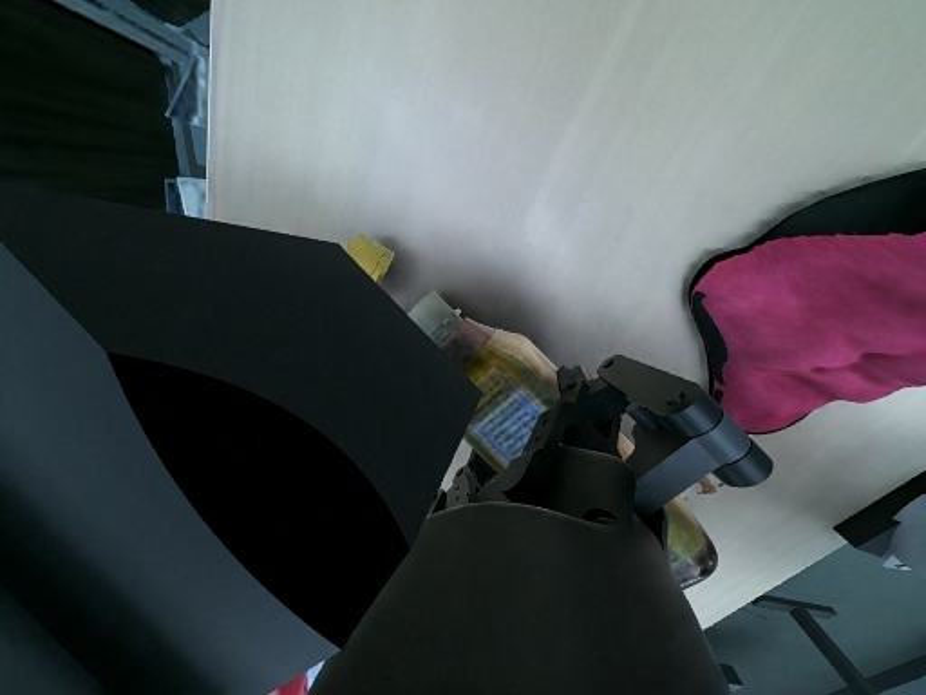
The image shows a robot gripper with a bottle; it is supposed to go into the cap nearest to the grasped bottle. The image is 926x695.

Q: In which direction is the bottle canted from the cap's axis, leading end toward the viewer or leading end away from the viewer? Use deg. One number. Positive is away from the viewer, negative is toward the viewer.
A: +16

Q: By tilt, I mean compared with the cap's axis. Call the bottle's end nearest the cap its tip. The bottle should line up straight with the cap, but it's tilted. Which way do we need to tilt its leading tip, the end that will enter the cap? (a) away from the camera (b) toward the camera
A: b

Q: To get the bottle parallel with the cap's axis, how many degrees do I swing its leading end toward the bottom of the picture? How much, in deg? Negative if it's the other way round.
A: +14

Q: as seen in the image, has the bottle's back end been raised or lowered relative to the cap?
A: it's been lowered.

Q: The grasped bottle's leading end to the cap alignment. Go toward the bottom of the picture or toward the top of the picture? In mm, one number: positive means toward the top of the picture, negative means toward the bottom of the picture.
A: +2.4

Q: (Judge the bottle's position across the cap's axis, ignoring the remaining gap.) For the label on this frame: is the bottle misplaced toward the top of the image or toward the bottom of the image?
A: Bottom
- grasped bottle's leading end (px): (419, 306)
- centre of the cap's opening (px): (380, 277)
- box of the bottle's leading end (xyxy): [403, 290, 434, 321]
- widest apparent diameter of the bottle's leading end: 42 px
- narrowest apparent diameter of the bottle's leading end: 8 px
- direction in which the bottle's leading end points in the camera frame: [-0.70, -0.71, -0.01]
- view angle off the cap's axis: 86 degrees
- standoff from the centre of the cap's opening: 26.8 mm
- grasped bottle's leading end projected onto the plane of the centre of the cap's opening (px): (379, 282)
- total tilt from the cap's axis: 21 degrees
